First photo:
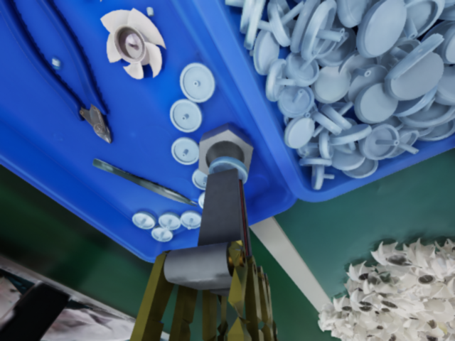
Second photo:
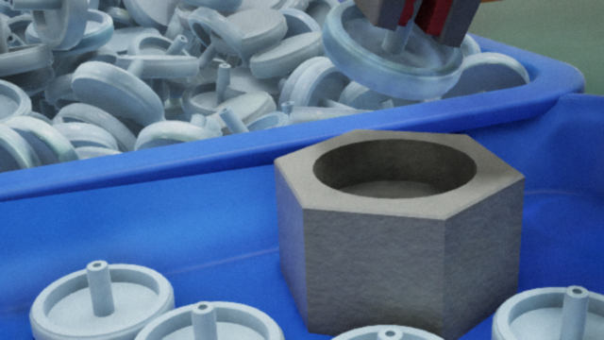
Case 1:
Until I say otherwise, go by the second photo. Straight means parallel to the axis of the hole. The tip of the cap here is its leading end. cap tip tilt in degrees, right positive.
-19
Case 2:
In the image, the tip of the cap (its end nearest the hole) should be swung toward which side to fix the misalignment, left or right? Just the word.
right
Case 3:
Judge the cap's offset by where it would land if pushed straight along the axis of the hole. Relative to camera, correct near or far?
Near
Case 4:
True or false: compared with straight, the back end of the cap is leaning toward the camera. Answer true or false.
true
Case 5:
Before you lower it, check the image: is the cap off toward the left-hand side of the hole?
Yes
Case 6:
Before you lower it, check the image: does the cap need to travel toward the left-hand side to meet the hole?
No
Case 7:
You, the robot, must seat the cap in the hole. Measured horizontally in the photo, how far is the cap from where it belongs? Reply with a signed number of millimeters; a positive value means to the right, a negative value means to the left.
-1.3 mm
